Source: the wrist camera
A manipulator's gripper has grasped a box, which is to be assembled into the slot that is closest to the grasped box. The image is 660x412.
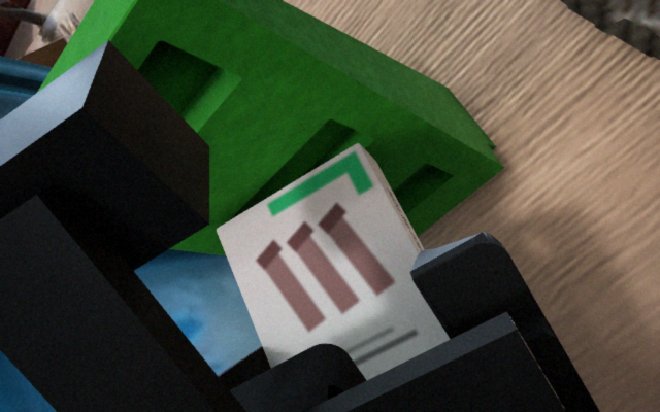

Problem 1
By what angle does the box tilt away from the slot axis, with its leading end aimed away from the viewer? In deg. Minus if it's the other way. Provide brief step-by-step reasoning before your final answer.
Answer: If it were straight, the box would be seen about 58° from end-on
It's seen about 68° from end-on
Its back end leans 68 - 58 = 10° away from the viewer, so its leading end points toward the viewer
Answer: -10
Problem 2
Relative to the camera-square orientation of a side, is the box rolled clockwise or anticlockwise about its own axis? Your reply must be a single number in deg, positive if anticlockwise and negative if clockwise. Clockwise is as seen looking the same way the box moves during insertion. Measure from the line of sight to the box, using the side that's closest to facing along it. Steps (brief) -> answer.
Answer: Across its leading end, its midline runs from (230, 233) to (367, 151)
Square to the camera, that would run from (221, 228) to (371, 158)
So it's rolled about 15° anticlockwise
Answer: 15
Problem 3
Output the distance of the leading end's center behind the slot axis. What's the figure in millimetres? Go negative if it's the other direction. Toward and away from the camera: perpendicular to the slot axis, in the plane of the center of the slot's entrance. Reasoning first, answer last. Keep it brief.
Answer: Leading end at (296, 193), slot at (294, 187)
Gap along the axis ≈ 3.7 mm
Pushed straight in, it lands at (293, 186)
Its miss has a component of 0.5 px toward the viewer
Scale that way ≈ 1.33 px/mm
Offset = 0.5 / 1.33 = 0.4 mm
Answer: -0.4
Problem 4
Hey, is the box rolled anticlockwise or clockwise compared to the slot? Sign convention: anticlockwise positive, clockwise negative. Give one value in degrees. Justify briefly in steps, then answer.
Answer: Across its leading end, its midline runs from (230, 233) to (367, 151)
Matched to the slot, that would run from (244, 235) to (357, 145)
So it's rolled about 17° clockwise
Answer: -17
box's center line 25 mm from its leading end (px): (322, 247)
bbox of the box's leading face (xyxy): [214, 141, 375, 237]
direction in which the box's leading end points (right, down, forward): [-0.42, -0.85, 0.33]
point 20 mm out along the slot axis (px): (312, 225)
